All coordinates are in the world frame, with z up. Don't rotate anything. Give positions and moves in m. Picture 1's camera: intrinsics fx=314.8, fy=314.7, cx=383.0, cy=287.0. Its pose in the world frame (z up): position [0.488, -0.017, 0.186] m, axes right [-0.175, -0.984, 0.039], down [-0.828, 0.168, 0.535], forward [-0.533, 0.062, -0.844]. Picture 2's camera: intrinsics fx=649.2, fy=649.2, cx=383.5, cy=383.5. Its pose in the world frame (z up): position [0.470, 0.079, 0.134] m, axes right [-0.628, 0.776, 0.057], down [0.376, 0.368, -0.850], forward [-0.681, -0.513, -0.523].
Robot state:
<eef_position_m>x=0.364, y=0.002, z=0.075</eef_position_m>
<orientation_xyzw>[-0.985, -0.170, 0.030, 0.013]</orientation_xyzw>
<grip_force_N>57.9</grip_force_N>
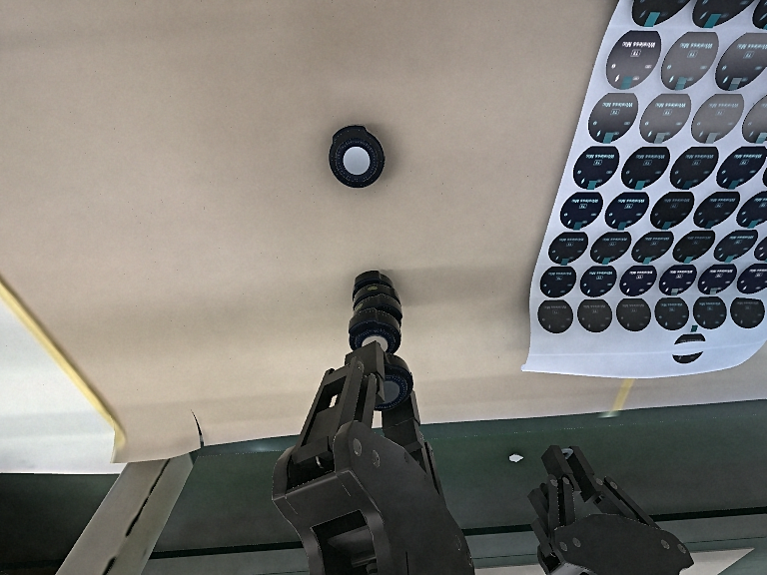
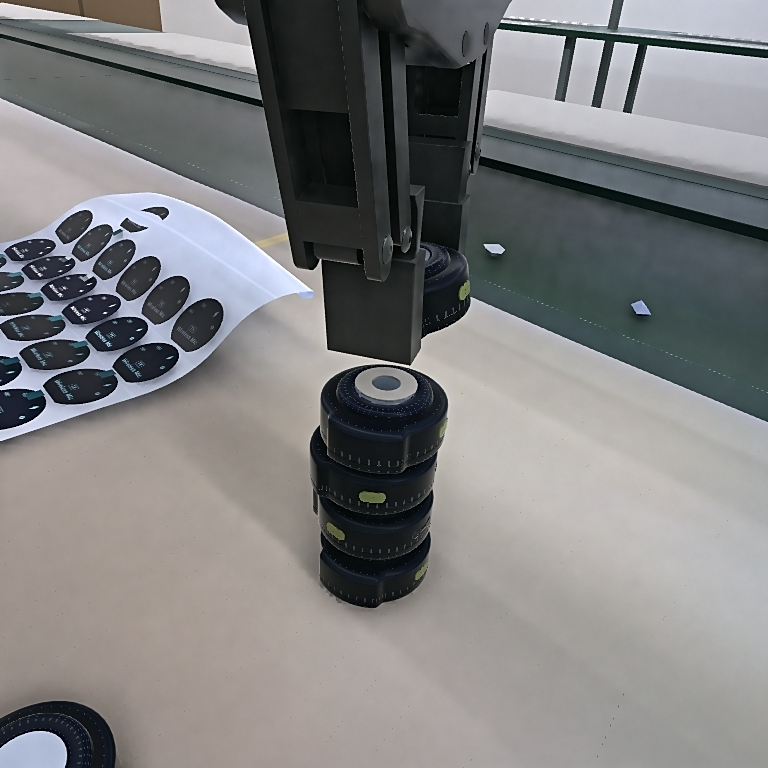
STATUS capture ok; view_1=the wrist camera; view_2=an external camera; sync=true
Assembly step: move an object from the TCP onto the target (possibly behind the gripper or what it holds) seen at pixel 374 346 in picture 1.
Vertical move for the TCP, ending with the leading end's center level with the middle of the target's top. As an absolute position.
x=0.364, y=0.002, z=0.060
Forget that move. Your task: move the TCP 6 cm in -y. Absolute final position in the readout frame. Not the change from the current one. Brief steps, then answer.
Now at x=0.364, y=0.002, z=0.075
Move by x=0.000, y=-0.060, z=0.000
x: 0.364 + 0.000 = 0.364
y: 0.002 - 0.060 = -0.058
z: 0.075 + 0.000 = 0.075
Answer: x=0.364, y=-0.058, z=0.075
